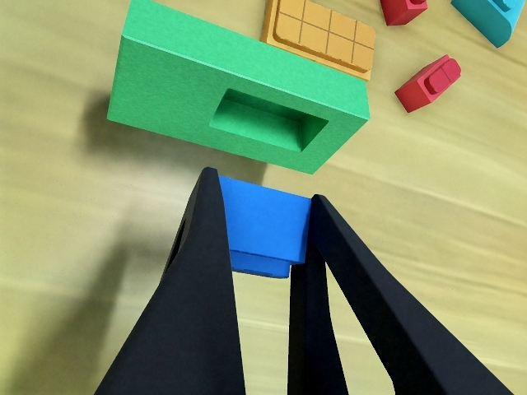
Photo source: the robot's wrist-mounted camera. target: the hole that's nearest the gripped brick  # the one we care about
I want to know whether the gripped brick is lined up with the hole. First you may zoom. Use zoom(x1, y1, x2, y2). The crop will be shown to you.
zoom(90, 60, 390, 360)
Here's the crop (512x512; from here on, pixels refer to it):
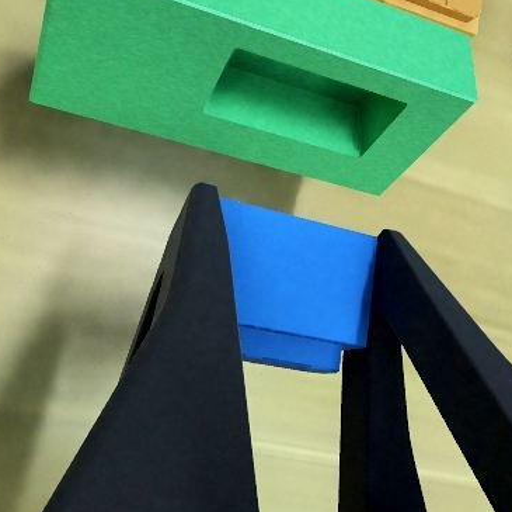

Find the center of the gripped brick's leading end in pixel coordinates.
(281, 225)

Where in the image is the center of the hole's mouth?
(303, 108)

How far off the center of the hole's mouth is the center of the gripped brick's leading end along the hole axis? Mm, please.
29.2 mm

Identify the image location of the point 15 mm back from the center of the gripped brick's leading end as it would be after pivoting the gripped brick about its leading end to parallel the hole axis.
(278, 304)

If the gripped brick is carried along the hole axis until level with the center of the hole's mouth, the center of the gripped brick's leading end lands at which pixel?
(286, 96)

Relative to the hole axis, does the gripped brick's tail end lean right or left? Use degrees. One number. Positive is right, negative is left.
-6

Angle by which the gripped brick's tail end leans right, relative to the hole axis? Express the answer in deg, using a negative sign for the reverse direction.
-6

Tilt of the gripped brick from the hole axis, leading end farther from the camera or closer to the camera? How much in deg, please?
15 degrees closer

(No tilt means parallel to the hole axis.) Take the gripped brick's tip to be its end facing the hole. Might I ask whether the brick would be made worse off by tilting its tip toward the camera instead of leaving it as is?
Yes

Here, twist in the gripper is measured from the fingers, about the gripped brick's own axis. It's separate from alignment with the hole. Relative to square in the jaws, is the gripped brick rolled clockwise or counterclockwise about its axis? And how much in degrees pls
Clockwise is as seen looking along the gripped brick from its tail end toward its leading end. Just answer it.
1 degree clockwise

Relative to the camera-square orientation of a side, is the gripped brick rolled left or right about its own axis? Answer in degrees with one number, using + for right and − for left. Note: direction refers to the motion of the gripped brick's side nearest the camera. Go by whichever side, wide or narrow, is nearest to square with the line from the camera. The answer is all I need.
+20

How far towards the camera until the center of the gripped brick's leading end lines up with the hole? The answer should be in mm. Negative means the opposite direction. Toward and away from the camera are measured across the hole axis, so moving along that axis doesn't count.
-3.4

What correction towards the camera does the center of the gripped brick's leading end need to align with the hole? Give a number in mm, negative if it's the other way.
-3.4
